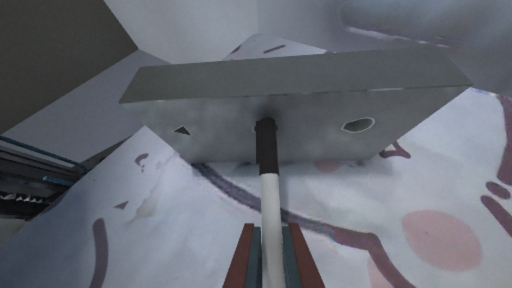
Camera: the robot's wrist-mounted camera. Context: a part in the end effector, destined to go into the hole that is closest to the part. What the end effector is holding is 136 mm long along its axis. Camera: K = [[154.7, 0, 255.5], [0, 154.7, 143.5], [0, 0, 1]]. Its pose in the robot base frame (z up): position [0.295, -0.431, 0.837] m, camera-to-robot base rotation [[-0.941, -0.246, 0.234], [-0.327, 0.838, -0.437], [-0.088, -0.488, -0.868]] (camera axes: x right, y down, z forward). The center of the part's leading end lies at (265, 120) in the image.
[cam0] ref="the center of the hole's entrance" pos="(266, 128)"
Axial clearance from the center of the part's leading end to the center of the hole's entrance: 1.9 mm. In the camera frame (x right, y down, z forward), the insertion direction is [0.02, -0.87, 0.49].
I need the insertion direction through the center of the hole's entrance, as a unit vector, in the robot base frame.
[0.31, -0.95, 0.00]
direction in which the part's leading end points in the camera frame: [0.00, -0.92, 0.39]
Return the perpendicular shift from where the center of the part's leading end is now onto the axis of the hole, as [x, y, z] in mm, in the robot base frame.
[0.1, 0.0, -11.0]
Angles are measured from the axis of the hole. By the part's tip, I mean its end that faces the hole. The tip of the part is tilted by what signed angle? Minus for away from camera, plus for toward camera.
+6°
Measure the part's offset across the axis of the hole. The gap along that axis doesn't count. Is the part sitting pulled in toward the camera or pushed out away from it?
Pulled in toward the camera, 11.0 mm.
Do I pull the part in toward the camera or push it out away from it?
Push it out away from the camera, 11.0 mm.
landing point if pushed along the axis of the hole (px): (265, 118)
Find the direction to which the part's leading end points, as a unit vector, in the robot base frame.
[0.32, -0.94, 0.11]
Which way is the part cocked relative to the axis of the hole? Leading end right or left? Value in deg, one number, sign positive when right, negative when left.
-1
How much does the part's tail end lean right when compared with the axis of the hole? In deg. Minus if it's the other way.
1
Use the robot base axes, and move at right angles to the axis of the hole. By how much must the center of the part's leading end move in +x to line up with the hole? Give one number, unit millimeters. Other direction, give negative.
0.1
